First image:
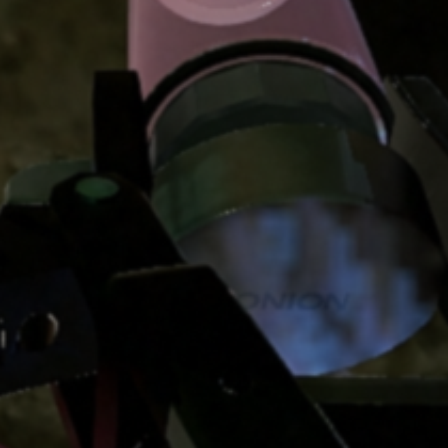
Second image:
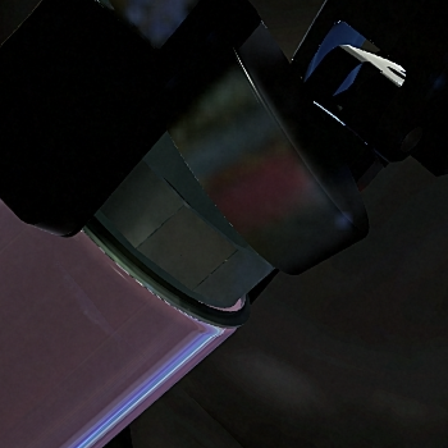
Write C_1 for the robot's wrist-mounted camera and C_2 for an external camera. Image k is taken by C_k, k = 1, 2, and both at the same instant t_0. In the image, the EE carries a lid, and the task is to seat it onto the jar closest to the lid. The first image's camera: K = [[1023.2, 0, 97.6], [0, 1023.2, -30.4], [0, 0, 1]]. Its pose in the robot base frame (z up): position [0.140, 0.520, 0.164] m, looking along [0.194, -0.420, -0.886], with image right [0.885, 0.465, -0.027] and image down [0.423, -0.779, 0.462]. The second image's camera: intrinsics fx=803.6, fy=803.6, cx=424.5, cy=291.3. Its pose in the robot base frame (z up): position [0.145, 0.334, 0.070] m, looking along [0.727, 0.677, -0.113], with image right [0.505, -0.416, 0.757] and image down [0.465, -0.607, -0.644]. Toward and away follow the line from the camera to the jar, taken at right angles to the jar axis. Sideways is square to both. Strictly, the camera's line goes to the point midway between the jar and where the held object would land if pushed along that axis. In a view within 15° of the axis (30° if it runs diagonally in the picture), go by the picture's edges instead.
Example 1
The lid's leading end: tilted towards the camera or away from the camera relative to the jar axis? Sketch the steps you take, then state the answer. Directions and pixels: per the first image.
If it were straight, the lid would be seen about 42° from end-on
It's seen about 54° from end-on
Its rear end leans 54 - 42 = 12° away from the camera, so its leading end points towards the camera
Answer: towards
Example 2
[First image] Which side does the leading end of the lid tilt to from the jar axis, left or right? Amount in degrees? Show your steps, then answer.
Leading end at (275, 223)
10 mm back along its center line: (286, 282)
If it were straight, that would be at (284, 272)
The difference has a component of 0.3 px right
At about 7.28 px/mm, that's 0.3 / 7.28 = 0.0 mm
Its rear end leans asin(0.0 / 10) = 0° that way
Answer: 0°
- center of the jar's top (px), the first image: (270, 197)
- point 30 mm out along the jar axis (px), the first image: (300, 355)
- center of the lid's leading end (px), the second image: (225, 148)
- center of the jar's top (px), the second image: (198, 172)
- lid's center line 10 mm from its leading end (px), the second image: (282, 115)
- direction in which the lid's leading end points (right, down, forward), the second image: [-0.87, 0.48, 0.12]
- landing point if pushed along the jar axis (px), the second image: (198, 172)
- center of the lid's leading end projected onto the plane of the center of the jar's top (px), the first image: (270, 198)
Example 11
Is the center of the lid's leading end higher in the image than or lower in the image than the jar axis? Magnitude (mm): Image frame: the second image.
0.1 mm lower
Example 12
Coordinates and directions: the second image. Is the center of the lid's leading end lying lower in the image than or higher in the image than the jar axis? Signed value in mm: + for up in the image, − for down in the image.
-0.1
